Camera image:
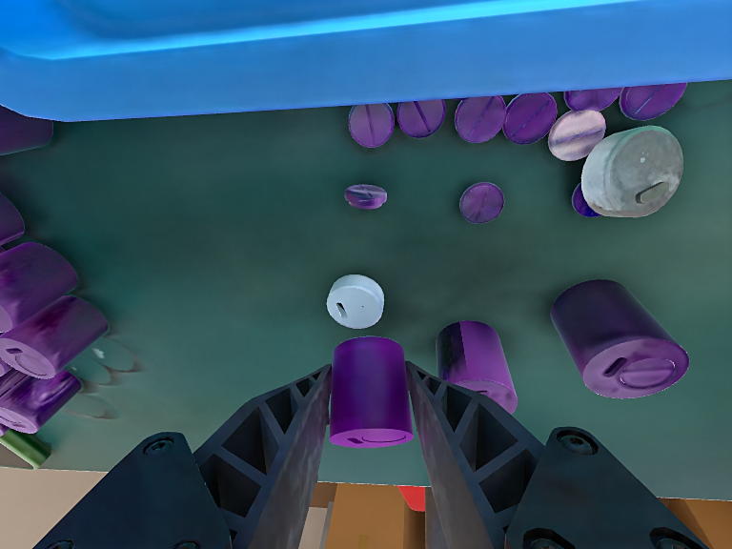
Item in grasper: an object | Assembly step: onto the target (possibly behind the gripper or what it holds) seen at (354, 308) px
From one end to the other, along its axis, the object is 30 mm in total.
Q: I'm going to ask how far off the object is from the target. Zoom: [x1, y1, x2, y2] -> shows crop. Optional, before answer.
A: [280, 220, 500, 440]
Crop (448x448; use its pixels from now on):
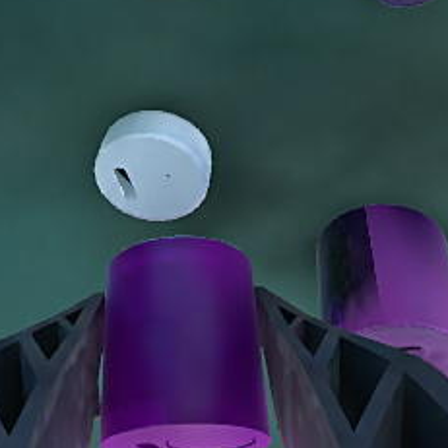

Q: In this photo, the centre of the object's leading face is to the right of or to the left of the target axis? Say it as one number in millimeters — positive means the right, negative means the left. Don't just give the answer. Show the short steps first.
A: Leading end at (179, 270), target at (150, 179)
Gap along the axis ≈ 12.6 mm
Pushed straight on, it lands at (187, 223)
Its miss has a component of 45.2 px to the right
Scale that way ≈ 4.95 px/mm
Offset = 45.2 / 4.95 = 9.1 mm
Final answer: 9.1

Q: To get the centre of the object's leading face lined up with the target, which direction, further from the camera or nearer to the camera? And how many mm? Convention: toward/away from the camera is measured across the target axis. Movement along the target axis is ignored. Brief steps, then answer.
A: Leading end at (179, 270), target at (150, 179)
Gap along the axis ≈ 12.6 mm
Pushed straight on, it lands at (187, 223)
Its miss has a component of 35.0 px further from the camera
Scale that way ≈ 3.66 px/mm
Offset = 35.0 / 3.66 = 9.6 mm
Final answer: nearer, 9.6 mm

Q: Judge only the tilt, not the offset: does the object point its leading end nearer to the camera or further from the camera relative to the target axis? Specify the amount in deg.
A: nearer, 15 degrees
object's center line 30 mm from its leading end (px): (185, 445)
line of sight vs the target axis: 41 degrees
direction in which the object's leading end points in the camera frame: [-0.03, -0.77, 0.64]
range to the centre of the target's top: 12.6 cm
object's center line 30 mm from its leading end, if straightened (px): (153, 421)
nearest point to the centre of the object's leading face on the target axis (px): (138, 224)
